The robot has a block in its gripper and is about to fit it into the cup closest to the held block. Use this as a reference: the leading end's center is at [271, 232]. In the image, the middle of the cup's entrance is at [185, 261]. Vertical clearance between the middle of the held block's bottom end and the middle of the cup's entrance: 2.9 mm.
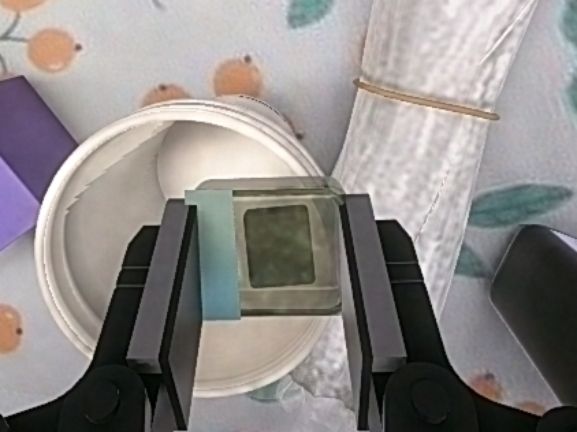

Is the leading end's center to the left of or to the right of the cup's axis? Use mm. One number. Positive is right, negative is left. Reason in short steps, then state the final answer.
Leading end at [271, 232], cup at [185, 261]
Gap along the axis ≈ 2.9 mm
Pushed straight in, it lands at [272, 228]
Its miss has a component of 73.3 px right
Scale that way ≈ 4.14 px/mm
Offset = 73.3 / 4.14 = 17.7 mm
So: +17.7
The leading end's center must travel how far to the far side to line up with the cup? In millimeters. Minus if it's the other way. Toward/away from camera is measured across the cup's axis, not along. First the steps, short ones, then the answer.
Leading end at [271, 232], cup at [185, 261]
Gap along the axis ≈ 2.9 mm
Pushed straight in, it lands at [272, 228]
Its miss has a component of 57.8 px to the near side
Scale that way ≈ 3.93 px/mm
Offset = 57.8 / 3.93 = 14.7 mm
So: +14.7
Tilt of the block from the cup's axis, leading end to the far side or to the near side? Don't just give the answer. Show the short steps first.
If it were straight, the block would be seen about 23° from end-on
It's seen about 18° from end-on
Its tail end leans 23 - 18 = 5° to the near side, so its leading end points to the far side
So: Far side
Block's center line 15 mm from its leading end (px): [268, 256]
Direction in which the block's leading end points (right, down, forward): [0.07, -0.03, 1.00]
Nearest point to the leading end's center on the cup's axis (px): [183, 266]
